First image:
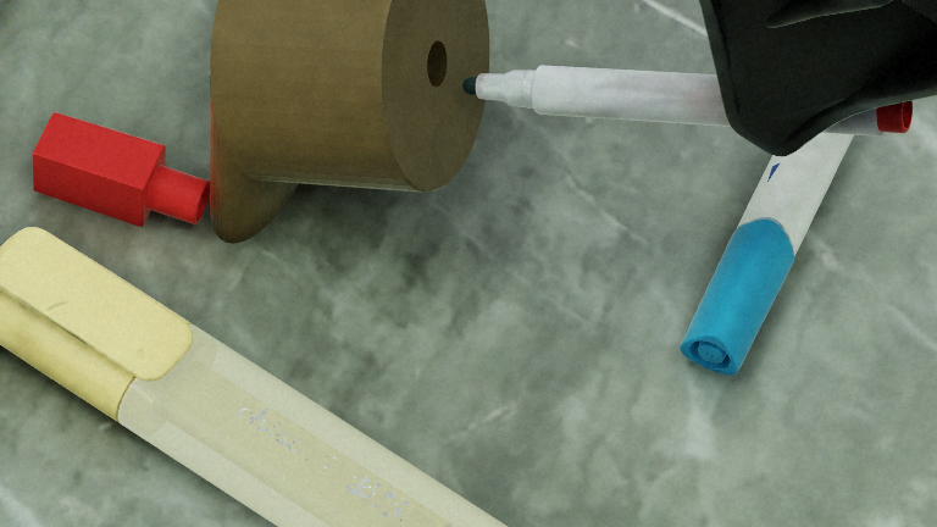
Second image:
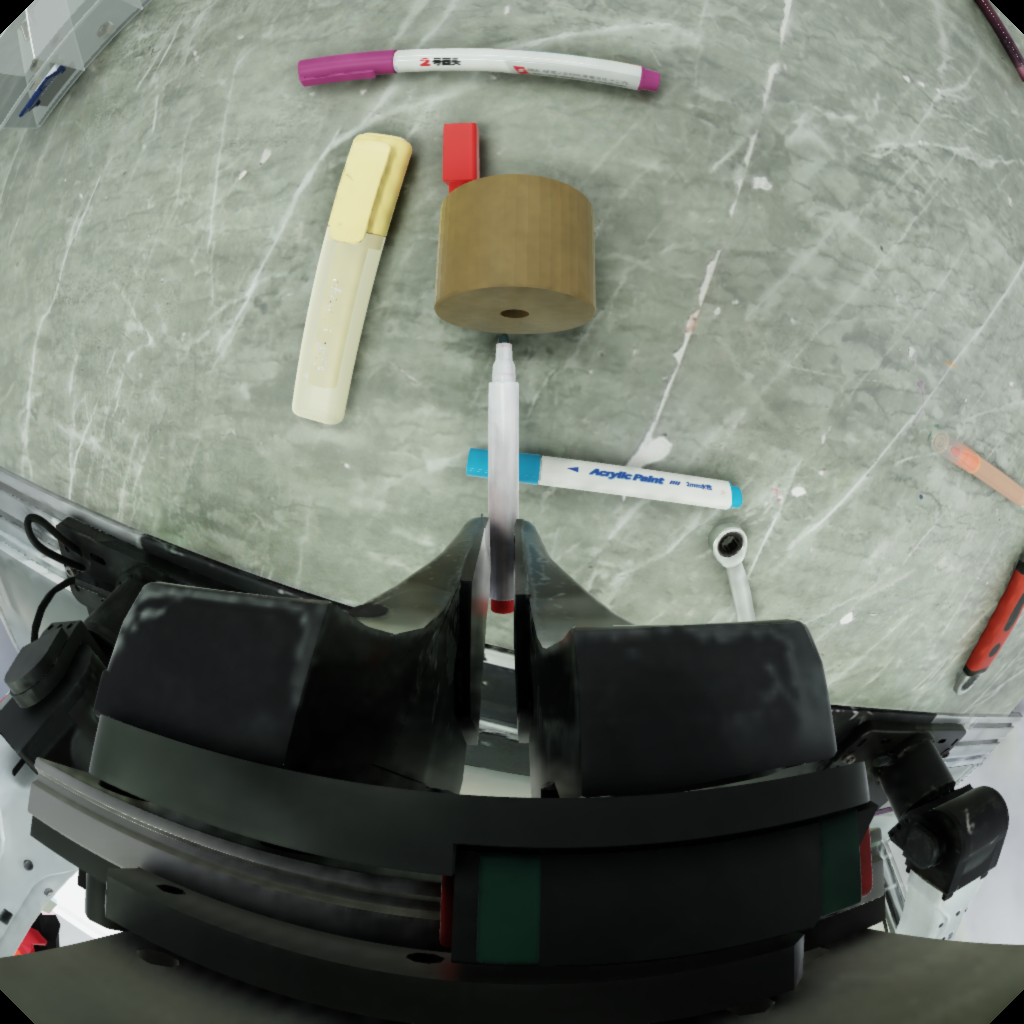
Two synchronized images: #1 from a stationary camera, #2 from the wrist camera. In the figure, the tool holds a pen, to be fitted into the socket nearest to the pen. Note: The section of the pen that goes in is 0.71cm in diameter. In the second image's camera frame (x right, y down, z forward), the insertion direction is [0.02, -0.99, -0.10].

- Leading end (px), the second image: [504, 333]
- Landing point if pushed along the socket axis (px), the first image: [434, 83]
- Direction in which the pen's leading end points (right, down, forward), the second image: [0.00, -0.99, -0.12]
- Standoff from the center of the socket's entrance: 6 mm

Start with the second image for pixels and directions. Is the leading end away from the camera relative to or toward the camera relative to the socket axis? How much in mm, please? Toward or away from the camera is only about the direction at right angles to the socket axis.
Away, 2 mm
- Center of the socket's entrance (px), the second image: [514, 313]
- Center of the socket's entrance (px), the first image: [437, 63]
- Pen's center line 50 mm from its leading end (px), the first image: [713, 100]

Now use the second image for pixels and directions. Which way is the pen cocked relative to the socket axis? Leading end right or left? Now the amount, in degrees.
Left, 1.0°

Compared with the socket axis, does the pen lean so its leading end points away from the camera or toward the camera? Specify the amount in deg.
Toward, 1.3°
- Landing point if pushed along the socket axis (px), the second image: [504, 315]
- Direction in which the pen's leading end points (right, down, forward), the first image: [-0.92, -0.07, 0.39]
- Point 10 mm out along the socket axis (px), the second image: [514, 344]
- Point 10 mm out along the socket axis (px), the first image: [485, 66]
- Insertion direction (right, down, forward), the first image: [-0.91, -0.07, 0.41]
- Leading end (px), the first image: [463, 85]

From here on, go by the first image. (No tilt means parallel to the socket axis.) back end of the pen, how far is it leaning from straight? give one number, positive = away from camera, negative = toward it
+1.6°

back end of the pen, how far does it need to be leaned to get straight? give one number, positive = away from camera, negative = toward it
-1.6°
